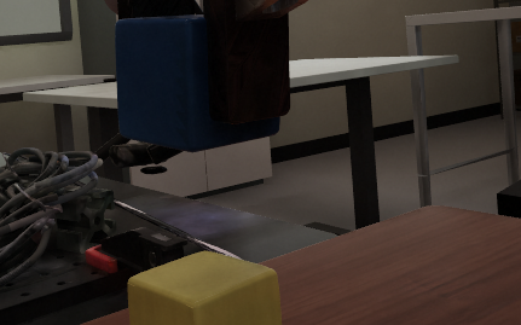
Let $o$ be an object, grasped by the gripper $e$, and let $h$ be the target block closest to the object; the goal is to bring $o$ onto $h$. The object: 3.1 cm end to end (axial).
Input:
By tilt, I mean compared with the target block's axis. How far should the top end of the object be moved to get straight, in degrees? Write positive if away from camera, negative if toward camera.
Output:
+3°
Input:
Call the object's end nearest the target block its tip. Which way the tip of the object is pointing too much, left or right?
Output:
It points too much to the left.
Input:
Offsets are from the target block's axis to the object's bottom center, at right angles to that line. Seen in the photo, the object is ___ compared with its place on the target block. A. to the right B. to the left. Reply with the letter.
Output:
A
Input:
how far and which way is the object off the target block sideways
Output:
2.4 mm right
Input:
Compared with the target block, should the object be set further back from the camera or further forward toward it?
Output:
Further back
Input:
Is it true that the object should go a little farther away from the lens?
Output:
Yes
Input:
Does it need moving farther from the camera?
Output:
Yes.
